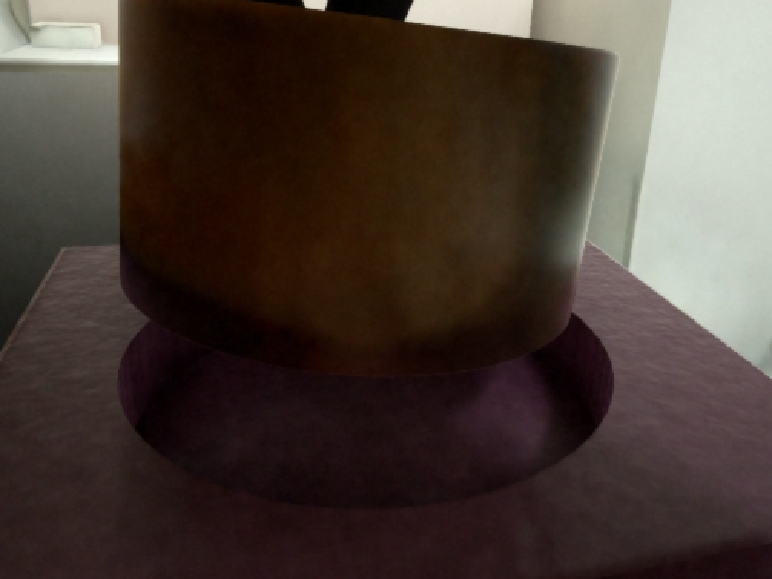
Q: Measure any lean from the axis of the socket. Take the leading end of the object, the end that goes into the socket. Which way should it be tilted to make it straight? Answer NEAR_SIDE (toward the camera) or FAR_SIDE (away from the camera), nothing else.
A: FAR_SIDE

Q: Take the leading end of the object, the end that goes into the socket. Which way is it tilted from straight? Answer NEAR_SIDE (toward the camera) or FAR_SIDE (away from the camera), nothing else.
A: NEAR_SIDE

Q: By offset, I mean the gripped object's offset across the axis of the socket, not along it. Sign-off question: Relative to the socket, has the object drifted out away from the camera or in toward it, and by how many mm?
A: Out away from the camera, 13.7 mm

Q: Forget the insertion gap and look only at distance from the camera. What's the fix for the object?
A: Move it toward the camera.

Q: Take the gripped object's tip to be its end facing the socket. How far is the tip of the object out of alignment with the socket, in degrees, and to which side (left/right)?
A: 4 degrees, left

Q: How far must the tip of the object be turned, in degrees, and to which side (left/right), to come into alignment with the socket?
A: 4 degrees, right

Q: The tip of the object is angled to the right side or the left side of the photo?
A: It is angled to the left side.

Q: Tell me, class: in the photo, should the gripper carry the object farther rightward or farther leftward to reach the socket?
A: It should carry it farther rightward.

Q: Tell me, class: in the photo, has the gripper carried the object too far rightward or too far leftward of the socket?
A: It has carried it too far leftward.

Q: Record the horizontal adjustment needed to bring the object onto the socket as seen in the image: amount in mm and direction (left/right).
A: 3.8 mm right
